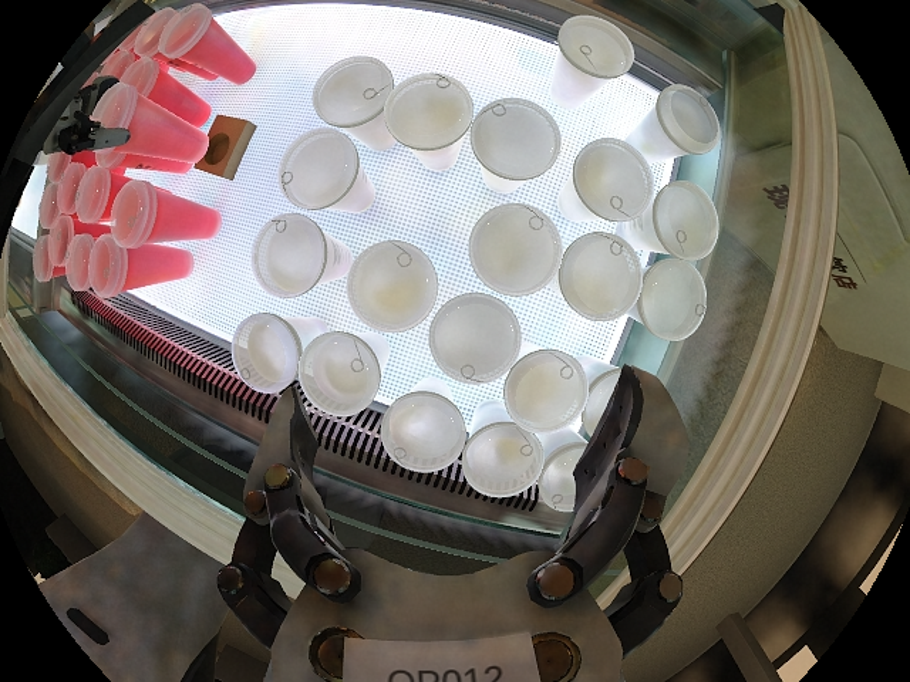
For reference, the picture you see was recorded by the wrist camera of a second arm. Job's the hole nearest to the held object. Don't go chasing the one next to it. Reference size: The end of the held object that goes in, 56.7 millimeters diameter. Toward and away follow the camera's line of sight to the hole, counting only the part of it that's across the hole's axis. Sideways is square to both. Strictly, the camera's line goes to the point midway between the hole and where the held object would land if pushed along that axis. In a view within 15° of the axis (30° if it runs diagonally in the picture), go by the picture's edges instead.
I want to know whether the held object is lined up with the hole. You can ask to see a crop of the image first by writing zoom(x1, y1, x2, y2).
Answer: zoom(90, 60, 240, 210)
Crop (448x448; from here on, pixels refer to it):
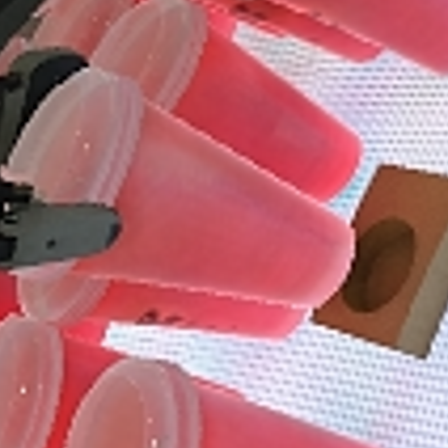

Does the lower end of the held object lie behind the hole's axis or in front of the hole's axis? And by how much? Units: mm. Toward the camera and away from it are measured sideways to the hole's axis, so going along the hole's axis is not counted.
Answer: Hard to tell from this view: somewhere between 4.0 mm in front and 12.0 mm behind. A closer look or another angle would help.

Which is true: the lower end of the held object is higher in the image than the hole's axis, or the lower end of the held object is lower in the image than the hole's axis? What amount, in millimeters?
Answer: Hard to tell from this view: somewhere between 8.0 mm lower and 19.0 mm lower. A closer look or another angle would help.
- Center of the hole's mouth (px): (377, 265)
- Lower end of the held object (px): (323, 263)
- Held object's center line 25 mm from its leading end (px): (292, 251)
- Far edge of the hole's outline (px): (348, 253)
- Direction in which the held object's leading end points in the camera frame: [0.04, -0.20, 0.98]
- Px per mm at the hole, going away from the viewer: 1.1

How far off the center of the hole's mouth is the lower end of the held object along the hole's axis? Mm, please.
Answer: Unclear at this size: roughly 0 to 57 mm. A closer look would help.
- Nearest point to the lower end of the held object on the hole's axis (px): (337, 248)
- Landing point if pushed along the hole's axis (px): (363, 278)
